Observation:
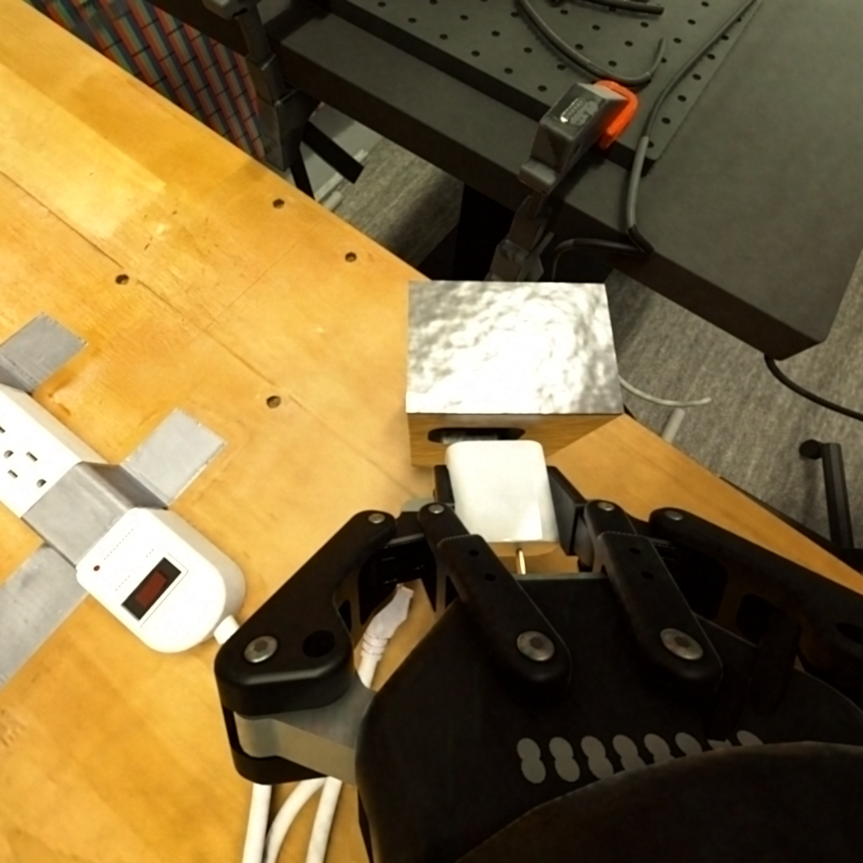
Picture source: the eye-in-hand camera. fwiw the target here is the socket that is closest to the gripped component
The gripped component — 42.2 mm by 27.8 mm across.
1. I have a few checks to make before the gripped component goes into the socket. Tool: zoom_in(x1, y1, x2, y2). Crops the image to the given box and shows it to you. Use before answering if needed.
zoom_in(360, 410, 610, 660)
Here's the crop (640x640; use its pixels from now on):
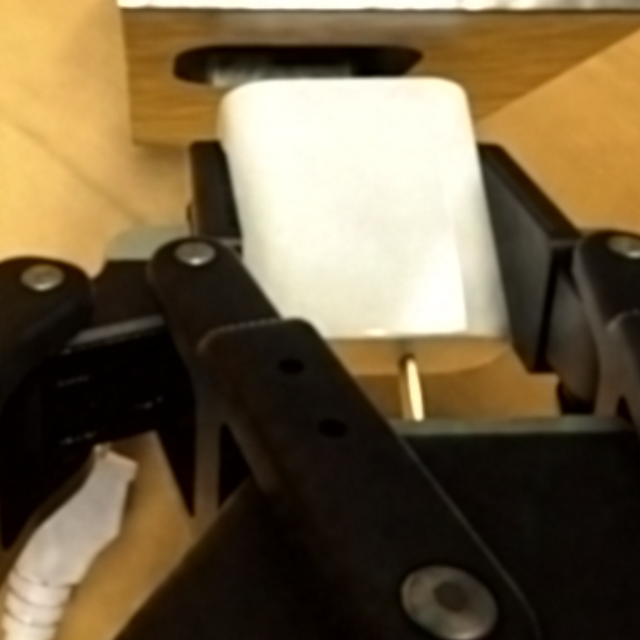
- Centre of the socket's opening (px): (294, 66)
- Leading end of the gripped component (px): (337, 114)
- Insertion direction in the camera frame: [0.00, -0.96, 0.27]
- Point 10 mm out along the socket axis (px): (296, 121)
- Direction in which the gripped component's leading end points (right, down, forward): [-0.02, -0.87, 0.49]
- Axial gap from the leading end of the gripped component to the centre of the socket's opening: 9.1 mm
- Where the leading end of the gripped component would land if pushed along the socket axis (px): (334, 64)
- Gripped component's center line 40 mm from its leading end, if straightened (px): (349, 351)

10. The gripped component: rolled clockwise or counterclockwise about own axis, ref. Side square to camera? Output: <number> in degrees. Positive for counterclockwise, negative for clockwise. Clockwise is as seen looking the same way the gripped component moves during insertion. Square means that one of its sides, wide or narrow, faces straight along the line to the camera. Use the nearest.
-11

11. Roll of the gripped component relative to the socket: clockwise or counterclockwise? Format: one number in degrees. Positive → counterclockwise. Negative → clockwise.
2

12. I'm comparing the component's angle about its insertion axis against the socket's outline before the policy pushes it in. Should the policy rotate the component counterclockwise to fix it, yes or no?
No.

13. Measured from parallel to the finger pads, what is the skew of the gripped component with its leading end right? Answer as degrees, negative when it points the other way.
0

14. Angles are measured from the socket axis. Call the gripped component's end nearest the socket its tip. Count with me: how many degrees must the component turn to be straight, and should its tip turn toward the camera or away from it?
14 degrees, toward the camera.

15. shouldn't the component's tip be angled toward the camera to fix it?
yes

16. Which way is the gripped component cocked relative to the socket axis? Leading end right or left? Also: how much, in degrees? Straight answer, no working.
Left, 3 degrees

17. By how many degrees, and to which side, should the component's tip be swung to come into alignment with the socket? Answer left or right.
3 degrees, right
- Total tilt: 14 degrees
